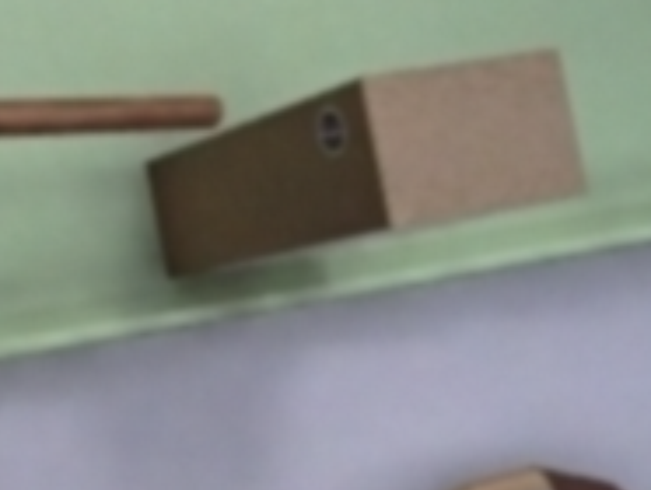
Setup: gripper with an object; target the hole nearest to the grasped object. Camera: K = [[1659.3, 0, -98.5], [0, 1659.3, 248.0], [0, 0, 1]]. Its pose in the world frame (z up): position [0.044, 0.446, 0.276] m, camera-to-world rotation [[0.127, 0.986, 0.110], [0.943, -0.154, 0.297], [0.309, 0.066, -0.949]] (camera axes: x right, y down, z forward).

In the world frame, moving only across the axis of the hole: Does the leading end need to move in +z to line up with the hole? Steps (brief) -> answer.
Move down in the image ≈ 5.4 mm, along [1.00, 0.00, 0.07]
Move away from the camera ≈ -8.0 mm, along [0.07, 0.00, -1.00]
z: 5.4 × 0.07 + -8.0 × -1.0 = 8.4 mm
Answer: yes

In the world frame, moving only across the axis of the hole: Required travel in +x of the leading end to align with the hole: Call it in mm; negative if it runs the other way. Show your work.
Move down in the image ≈ 5.4 mm, along [1.00, 0.00, 0.07]
Move away from the camera ≈ -8.0 mm, along [0.07, 0.00, -1.00]
x: 5.4 × 1.0 + -8.0 × 0.07 = 4.8 mm
Answer: +4.8

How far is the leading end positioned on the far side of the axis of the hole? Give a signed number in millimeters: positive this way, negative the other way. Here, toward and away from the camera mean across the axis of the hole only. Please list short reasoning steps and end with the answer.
Leading end at [217, 111], hole at [331, 131]
Gap along the axis ≈ 13.7 mm
Pushed straight in, it lands at [297, 99]
Its miss has a component of 29.1 px away from the camera
Scale that way ≈ 3.65 px/mm
Offset = 29.1 / 3.65 = 8.0 mm
Answer: +8.0

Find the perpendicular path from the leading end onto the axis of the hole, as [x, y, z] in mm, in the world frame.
[4.8, 0.0, 8.3]

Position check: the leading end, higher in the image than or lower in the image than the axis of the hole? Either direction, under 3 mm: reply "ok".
higher

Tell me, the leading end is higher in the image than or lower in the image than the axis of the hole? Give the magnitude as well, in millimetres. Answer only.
higher, 5.4 mm

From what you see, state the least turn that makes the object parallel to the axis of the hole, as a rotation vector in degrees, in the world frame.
[1, 0, 6]

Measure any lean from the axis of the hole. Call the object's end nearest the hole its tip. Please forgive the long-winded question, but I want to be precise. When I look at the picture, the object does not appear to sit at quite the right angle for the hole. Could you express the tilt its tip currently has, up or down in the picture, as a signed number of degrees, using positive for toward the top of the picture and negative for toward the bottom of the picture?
-6°

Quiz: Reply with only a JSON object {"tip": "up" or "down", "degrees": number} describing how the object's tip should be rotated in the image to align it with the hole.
{"tip": "up", "degrees": 6}
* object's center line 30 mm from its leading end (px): [30, 117]
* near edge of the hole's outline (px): [342, 130]
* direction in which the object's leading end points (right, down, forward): [0.95, -0.06, 0.32]
